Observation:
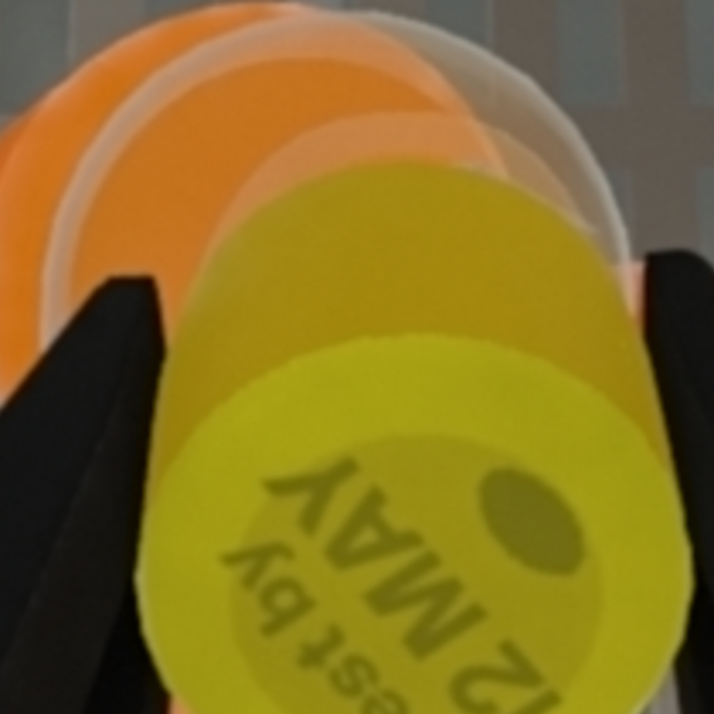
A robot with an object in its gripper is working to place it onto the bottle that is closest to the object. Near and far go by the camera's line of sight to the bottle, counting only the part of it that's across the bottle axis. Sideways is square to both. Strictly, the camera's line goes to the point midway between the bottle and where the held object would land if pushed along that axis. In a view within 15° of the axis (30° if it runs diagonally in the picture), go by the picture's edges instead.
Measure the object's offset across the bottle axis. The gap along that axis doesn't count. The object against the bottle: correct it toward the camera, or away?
away
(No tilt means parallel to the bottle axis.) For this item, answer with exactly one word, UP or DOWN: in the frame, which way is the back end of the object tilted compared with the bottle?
DOWN
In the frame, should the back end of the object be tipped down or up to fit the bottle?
up
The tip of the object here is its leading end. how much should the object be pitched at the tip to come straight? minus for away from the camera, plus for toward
+2°
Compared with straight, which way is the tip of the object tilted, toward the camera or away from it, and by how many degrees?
Away from the camera, 2°
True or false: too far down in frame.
True
